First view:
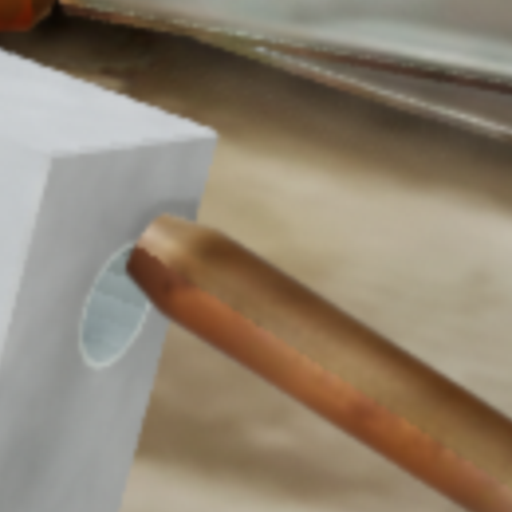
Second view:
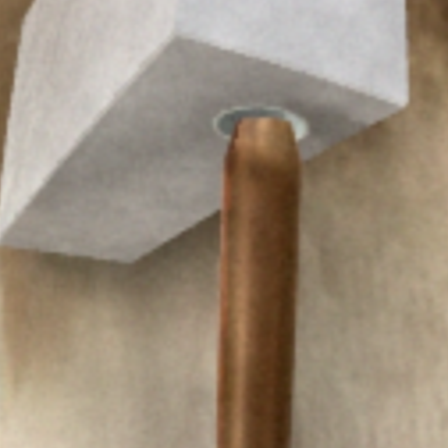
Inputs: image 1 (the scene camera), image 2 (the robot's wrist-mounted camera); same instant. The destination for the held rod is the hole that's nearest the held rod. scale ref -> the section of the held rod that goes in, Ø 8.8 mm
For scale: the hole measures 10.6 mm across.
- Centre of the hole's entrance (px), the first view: [117, 305]
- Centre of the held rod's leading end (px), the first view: [146, 244]
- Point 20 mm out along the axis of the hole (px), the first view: [313, 382]
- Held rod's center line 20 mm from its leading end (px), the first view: [338, 368]
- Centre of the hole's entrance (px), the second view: [261, 126]
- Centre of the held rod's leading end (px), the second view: [263, 122]
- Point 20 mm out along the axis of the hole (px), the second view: [253, 282]
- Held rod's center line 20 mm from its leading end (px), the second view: [257, 296]
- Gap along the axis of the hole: 3.0 mm
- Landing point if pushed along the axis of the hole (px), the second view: [264, 98]
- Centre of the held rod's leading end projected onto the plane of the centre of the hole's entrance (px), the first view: [117, 232]

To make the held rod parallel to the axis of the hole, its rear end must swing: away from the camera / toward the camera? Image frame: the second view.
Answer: Toward

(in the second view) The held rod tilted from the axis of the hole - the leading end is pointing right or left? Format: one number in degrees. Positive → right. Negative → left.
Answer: -1

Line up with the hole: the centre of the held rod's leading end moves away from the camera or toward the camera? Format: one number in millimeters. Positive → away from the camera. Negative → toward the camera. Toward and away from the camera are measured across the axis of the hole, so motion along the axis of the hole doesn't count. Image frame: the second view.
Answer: 7.8

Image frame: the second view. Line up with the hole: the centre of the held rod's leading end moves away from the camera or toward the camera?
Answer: Away
